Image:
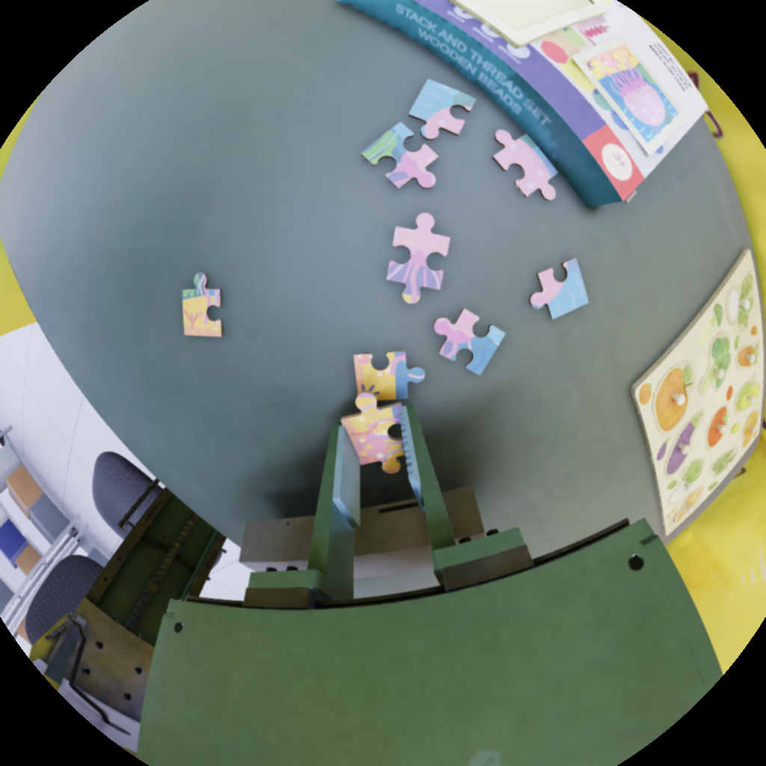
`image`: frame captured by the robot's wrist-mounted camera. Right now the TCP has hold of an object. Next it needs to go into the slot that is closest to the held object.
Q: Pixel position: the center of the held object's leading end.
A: [393, 471]
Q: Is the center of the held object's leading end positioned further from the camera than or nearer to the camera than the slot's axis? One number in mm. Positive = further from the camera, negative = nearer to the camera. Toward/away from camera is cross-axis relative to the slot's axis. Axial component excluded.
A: 9.6
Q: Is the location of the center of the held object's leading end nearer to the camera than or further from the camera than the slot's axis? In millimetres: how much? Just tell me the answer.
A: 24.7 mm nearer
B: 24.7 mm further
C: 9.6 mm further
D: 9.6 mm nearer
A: C
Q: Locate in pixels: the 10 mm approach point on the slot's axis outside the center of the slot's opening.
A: [400, 499]
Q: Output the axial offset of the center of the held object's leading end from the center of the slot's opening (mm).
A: 23.4 mm
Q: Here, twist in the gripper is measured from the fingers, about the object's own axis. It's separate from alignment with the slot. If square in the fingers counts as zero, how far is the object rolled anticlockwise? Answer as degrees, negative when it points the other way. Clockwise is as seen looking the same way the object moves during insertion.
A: -1
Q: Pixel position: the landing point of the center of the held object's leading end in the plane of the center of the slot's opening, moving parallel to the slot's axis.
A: [403, 491]
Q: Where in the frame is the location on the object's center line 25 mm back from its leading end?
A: [380, 436]
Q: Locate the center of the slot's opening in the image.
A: [403, 506]
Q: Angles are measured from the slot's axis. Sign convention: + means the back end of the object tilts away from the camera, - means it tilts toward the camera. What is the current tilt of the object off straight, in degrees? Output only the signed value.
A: +13
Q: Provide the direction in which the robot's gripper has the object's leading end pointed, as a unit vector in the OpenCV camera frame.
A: [0.29, 0.86, 0.43]
